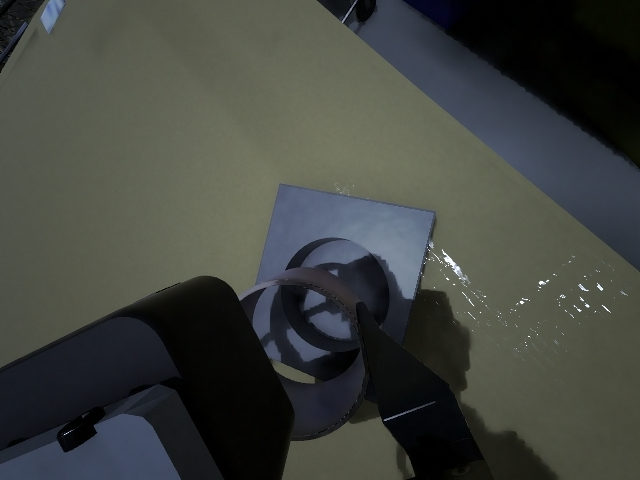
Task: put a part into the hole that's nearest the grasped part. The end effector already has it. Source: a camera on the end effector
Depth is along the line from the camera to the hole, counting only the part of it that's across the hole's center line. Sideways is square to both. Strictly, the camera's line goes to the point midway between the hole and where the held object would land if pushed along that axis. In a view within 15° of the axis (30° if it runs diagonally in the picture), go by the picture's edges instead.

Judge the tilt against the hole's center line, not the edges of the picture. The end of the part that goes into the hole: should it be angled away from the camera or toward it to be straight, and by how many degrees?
Toward the camera, 6°
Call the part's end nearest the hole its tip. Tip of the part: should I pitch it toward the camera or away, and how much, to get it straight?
Toward, 6°
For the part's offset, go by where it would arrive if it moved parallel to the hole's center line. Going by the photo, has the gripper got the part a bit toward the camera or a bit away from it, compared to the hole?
A bit away from the camera, 21 mm.
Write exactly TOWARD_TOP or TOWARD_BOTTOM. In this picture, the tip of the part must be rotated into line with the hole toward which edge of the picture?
TOWARD_BOTTOM
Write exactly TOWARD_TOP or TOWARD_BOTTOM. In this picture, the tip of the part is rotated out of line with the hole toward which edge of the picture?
TOWARD_TOP
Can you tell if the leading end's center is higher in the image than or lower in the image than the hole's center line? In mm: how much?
lower, 12 mm
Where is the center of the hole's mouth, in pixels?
x=331, y=293
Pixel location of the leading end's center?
x=306, y=327
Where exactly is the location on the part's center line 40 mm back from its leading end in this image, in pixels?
x=291, y=353
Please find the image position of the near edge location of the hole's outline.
x=381, y=266
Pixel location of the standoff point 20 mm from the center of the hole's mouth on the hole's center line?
x=322, y=297
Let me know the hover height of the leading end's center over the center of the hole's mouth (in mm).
18 mm
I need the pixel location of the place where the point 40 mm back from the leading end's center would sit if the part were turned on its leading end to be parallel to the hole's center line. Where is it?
x=278, y=344
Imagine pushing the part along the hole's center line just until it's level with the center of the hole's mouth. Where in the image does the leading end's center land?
x=315, y=321
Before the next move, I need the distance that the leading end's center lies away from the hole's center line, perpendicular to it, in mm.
24 mm
